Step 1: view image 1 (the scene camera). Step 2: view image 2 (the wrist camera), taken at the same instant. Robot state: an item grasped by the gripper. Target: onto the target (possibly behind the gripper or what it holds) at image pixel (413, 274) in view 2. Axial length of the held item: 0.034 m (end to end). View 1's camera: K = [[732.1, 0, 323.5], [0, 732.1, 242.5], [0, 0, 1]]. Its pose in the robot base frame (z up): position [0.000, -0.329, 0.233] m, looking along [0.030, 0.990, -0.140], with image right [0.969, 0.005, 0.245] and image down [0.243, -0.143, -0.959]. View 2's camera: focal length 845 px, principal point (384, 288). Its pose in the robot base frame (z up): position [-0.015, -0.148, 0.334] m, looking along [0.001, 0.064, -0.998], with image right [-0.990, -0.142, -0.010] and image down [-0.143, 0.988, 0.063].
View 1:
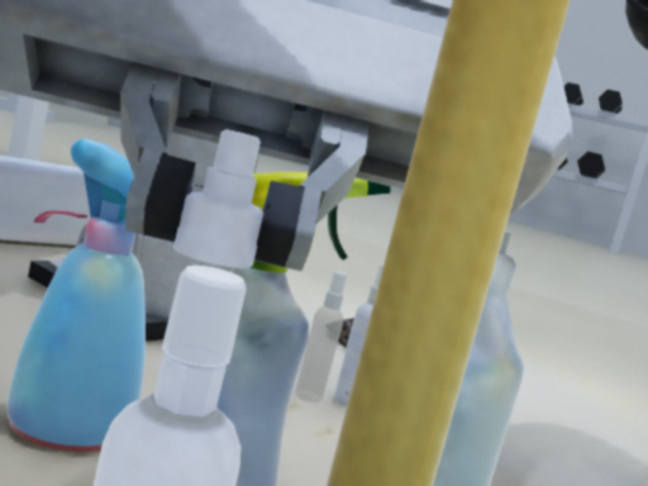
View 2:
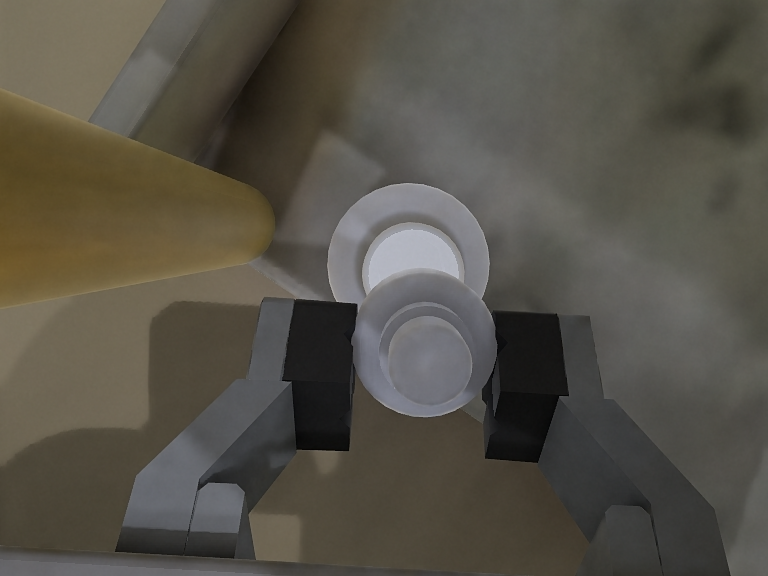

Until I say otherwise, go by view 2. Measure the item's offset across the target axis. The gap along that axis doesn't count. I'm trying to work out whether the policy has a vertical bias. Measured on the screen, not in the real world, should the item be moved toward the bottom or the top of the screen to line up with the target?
Top
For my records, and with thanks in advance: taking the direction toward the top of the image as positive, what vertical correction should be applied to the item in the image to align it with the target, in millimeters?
+9.6 mm
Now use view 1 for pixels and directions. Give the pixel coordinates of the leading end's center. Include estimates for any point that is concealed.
(213, 256)
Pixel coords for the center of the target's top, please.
(215, 274)
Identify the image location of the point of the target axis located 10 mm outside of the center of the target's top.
(223, 237)
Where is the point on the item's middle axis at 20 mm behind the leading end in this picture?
(230, 184)
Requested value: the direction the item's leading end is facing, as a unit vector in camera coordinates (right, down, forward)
[-0.24, 0.96, 0.14]
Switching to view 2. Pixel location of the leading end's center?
(420, 333)
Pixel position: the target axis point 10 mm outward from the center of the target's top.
(415, 277)
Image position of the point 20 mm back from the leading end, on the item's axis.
(425, 350)
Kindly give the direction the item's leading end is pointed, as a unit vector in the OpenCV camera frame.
[0.01, -0.07, 1.00]
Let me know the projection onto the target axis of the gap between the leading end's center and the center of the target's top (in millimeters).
2.7
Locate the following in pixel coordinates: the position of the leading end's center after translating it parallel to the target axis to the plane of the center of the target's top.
(420, 331)
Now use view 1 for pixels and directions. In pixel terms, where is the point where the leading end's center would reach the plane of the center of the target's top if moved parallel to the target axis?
(211, 265)
